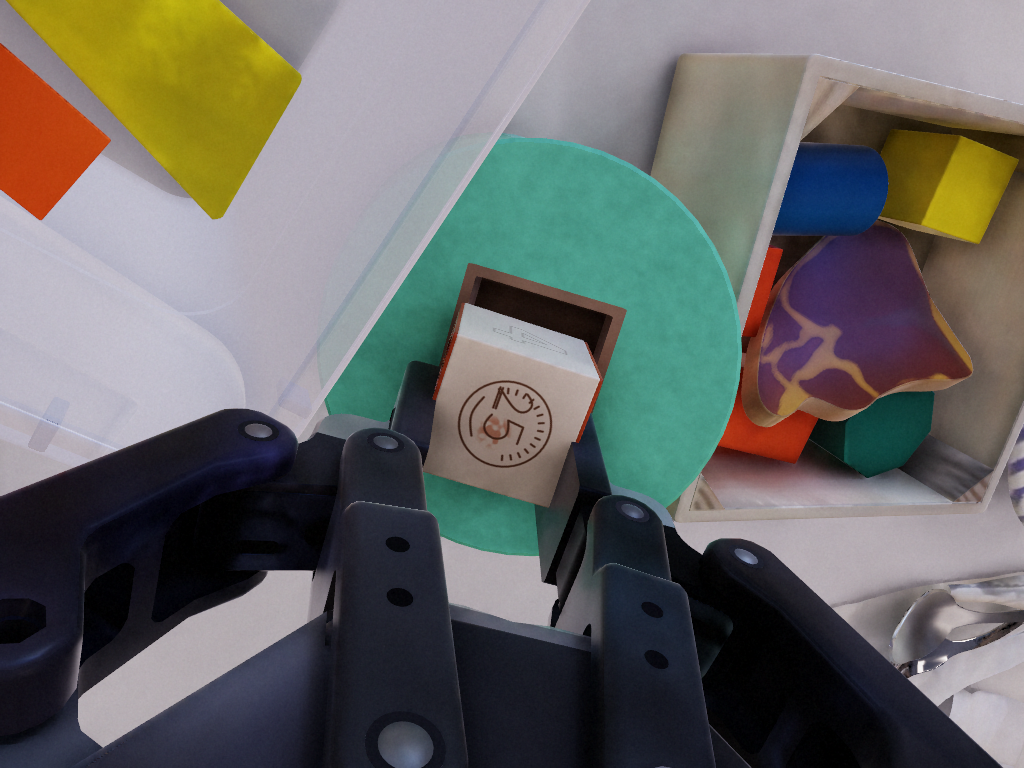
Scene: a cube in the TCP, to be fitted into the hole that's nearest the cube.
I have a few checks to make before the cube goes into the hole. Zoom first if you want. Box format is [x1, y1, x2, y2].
[320, 160, 730, 570]
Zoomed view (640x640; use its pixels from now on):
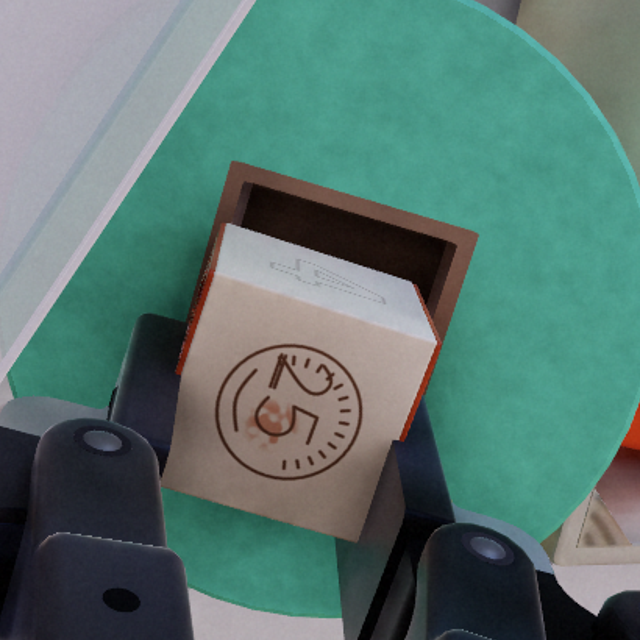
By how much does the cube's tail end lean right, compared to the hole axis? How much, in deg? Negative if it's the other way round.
+5.7
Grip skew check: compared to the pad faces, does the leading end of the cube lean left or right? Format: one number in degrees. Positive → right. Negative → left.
+1.5
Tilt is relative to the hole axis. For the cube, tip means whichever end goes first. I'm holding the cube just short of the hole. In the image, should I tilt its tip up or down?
Down
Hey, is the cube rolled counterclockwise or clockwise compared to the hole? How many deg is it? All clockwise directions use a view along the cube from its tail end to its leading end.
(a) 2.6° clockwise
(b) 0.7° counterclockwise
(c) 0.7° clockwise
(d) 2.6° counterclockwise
a
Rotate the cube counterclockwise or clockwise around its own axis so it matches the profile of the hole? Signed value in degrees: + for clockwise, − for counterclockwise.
-2.6
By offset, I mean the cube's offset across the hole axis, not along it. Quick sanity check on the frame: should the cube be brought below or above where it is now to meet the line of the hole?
Above
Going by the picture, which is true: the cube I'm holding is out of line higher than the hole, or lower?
lower
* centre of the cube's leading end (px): (288, 342)
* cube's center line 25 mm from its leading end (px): (291, 402)
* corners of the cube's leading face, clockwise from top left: (220, 219), (416, 283), (351, 457), (162, 400)
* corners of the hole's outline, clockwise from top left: (242, 179), (457, 243), (393, 441), (187, 379)
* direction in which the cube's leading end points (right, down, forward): [-0.03, -0.30, 0.95]
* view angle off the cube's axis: 17.4°
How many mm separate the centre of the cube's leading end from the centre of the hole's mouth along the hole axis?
Hard to tell from nearly end-on: about 0 to 14 mm. A side view would help.
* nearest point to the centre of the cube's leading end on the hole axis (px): (318, 316)
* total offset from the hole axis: 6.0 mm
